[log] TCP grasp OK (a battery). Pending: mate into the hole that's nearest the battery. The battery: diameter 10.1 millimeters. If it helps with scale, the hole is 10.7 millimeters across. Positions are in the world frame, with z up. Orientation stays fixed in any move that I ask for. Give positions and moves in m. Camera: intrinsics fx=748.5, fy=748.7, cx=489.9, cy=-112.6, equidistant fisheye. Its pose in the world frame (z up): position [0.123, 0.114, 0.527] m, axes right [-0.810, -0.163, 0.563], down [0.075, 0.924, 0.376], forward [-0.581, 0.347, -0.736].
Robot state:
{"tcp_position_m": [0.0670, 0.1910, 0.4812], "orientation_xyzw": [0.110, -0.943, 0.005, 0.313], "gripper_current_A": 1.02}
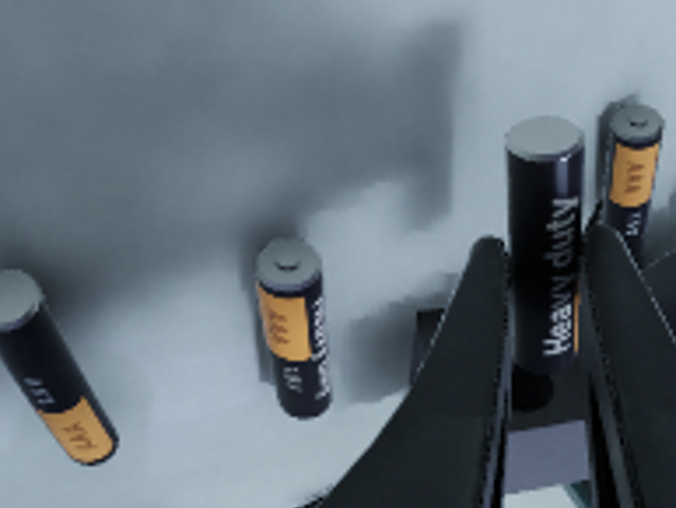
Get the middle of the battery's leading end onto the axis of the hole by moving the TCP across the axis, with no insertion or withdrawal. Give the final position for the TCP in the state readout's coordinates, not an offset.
[0.0639, 0.1909, 0.4770]
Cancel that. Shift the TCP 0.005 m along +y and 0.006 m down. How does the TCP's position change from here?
[0.0000, 0.0050, -0.0060]
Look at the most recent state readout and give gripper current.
1.02 A
